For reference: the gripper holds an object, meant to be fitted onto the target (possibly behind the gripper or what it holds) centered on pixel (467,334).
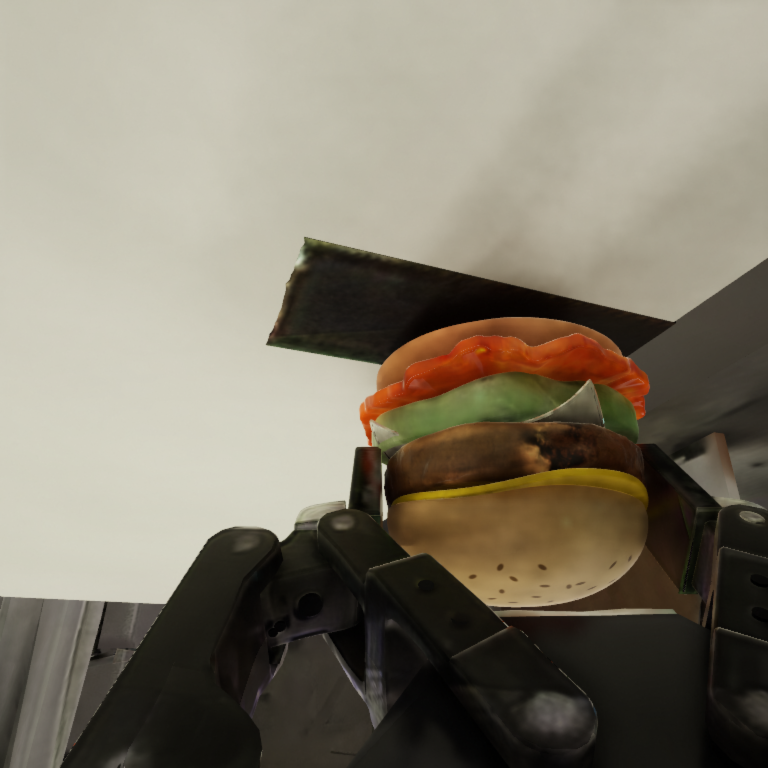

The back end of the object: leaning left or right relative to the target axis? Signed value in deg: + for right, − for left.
-0.5
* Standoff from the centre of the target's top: 14 mm
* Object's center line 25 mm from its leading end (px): (501, 454)
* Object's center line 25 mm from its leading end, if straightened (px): (502, 451)
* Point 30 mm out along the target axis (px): (476, 423)
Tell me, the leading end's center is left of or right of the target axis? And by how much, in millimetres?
6 mm right
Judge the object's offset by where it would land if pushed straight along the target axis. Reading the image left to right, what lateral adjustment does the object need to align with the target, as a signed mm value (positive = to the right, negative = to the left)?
-6 mm
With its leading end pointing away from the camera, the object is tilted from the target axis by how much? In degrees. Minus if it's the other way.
-5.5
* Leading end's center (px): (492, 372)
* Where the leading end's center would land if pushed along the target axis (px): (487, 331)
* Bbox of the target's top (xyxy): [265, 236, 676, 398]
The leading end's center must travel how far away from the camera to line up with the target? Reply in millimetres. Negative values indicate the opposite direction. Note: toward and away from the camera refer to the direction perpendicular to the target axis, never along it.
0
